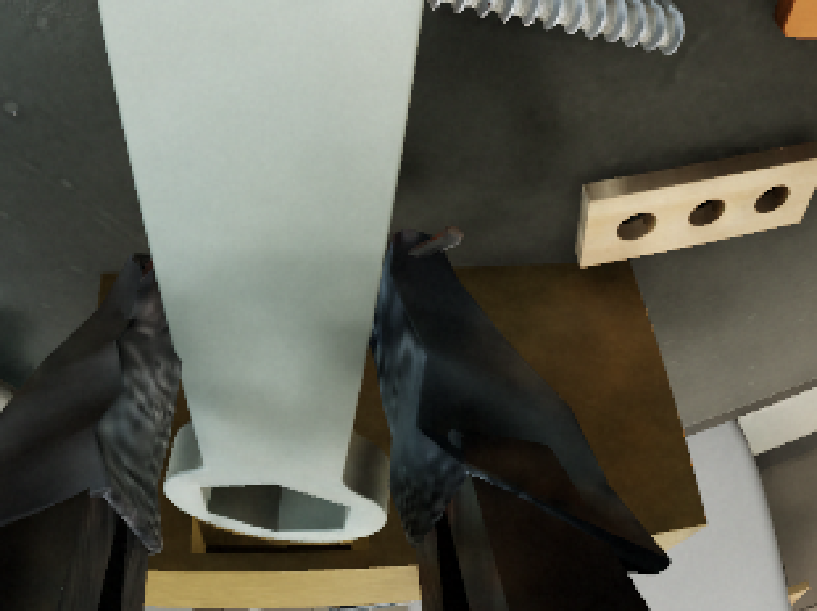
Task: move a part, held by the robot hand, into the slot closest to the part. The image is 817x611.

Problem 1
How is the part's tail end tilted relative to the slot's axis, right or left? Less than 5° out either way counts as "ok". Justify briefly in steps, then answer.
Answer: Leading end at [279, 515]
50 mm back along its center line: [275, 406]
If it were straight, that would be at [283, 408]
The difference has a component of 8.6 px left
At about 7.62 px/mm, that's 8.6 / 7.62 = 1.1 mm
Its tail end leans asin(1.1 / 50) = 1° that way, so its leading end points right
Final answer: ok
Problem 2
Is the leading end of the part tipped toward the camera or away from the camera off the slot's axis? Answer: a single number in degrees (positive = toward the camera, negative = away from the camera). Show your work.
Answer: If it were straight, the part would be seen about 17° from end-on
It's seen about 17° from end-on
Its tail end leans 17 - 17 = 0°
Final answer: 0
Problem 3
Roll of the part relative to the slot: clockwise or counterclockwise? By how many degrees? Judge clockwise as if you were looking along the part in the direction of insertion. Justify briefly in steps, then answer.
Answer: Across its leading end, its midline runs from [241, 510] to [317, 520]
Matched to the slot, that would run from [241, 516] to [318, 514]
So it's rolled about 10° clockwise
Final answer: 10° clockwise
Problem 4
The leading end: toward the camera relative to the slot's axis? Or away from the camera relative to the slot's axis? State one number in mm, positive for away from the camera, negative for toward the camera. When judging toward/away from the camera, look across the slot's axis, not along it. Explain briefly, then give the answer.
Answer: Leading end at [279, 515], slot at [280, 530]
Gap along the axis ≈ 19.4 mm
Pushed straight in, it lands at [278, 540]
Its miss has a component of 10.5 px toward the camera
Scale that way ≈ 4.36 px/mm
Offset = 10.5 / 4.36 = 2.4 mm
Final answer: -2.4
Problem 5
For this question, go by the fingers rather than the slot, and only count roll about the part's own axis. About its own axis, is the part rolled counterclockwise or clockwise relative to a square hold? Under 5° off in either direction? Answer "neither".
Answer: clockwise
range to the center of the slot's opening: 16.5 cm
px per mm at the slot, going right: 4.6
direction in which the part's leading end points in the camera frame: [0.03, 0.65, 0.76]
